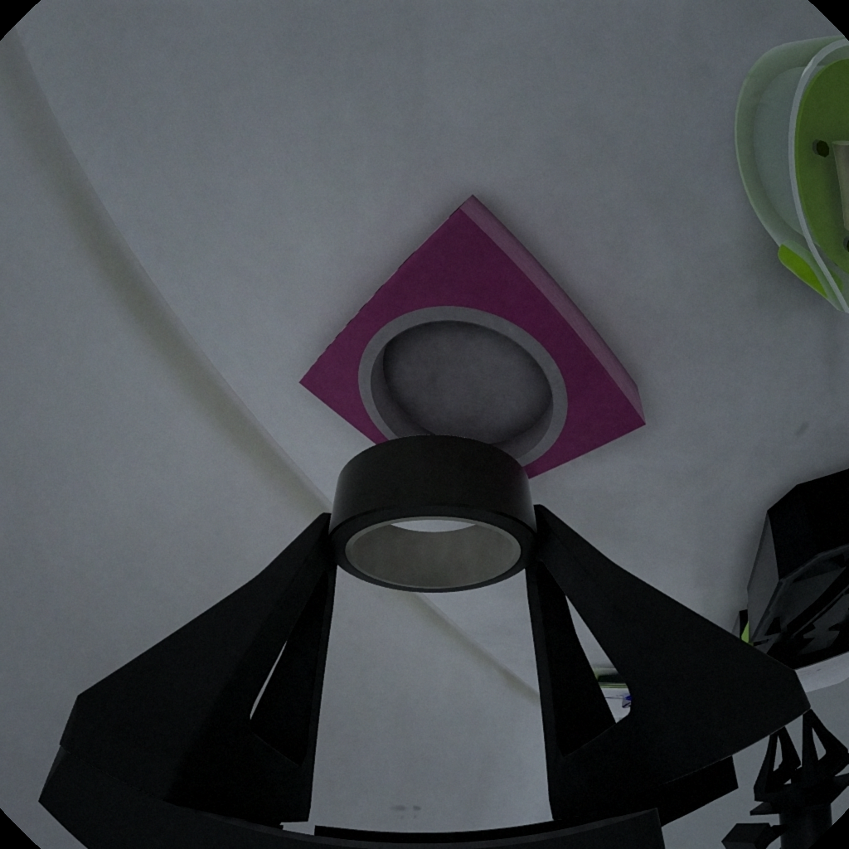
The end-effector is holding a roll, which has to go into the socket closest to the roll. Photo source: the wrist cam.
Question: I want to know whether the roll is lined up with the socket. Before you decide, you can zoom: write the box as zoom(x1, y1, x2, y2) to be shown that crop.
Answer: zoom(260, 260, 710, 710)
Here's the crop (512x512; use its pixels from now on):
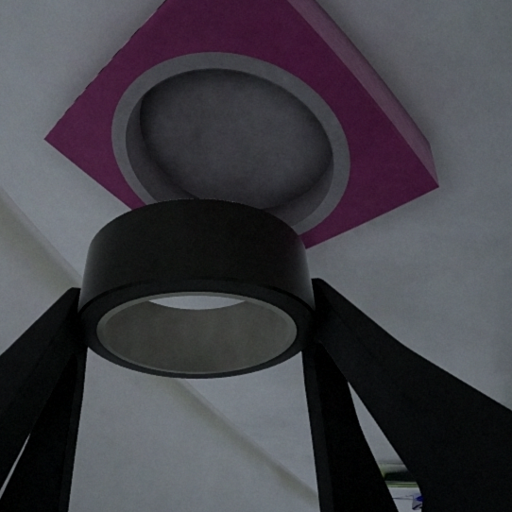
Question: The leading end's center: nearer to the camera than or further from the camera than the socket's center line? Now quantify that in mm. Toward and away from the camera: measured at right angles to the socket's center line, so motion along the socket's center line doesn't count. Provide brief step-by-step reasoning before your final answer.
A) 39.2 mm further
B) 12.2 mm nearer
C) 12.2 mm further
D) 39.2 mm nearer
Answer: Leading end at (196, 270), socket at (226, 163)
Gap along the axis ≈ 24.6 mm
Pushed straight in, it lands at (219, 197)
Its miss has a component of 34.1 px further from the camera
Scale that way ≈ 2.79 px/mm
Offset = 34.1 / 2.79 = 12.2 mm
Answer: C
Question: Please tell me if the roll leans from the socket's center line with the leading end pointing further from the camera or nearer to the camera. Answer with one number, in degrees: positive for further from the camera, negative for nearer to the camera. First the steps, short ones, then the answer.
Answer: If it were straight, the roll would be seen about 56° from end-on
It's seen about 57° from end-on
Its tail end leans 57 - 56 = 1° further from the camera, so its leading end points nearer to the camera
Answer: -1
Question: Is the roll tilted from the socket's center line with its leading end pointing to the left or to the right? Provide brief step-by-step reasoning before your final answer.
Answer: Leading end at (196, 270)
10 mm back along its center line: (196, 308)
If it were straight, that would be at (185, 305)
The difference has a component of 11.4 px to the right
At about 4.55 px/mm, that's 11.4 / 4.55 = 2.5 mm
Its tail end leans asin(2.5 / 10) = 14° that way, so its leading end points to the left
Answer: Left
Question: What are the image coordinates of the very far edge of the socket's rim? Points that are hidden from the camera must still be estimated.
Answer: (205, 229)
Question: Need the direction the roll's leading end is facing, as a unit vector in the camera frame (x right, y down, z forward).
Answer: [0.02, -0.73, 0.69]
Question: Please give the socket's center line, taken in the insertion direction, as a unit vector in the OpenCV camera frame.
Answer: [0.26, -0.67, 0.69]
